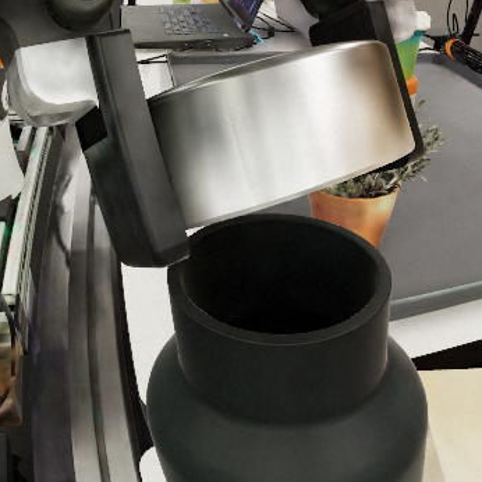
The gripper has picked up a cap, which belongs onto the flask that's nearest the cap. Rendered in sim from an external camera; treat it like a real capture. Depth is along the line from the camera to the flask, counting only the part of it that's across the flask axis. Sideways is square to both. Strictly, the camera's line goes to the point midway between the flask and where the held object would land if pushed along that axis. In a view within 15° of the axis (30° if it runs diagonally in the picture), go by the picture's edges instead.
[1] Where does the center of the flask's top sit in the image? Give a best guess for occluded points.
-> (278, 268)
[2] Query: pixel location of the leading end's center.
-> (281, 189)
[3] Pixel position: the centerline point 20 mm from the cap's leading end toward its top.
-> (252, 90)
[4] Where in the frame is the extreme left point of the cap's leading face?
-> (151, 231)
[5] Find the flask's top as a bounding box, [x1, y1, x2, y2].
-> [167, 211, 392, 343]
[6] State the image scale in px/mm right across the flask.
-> 4.6
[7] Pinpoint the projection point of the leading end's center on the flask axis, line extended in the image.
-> (278, 189)
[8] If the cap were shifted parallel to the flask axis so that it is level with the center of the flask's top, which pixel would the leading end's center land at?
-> (281, 268)
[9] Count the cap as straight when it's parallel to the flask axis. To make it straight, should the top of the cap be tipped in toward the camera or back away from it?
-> It should be tipped 22.2 degrees in toward the camera.
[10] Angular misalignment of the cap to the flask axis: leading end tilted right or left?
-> Right
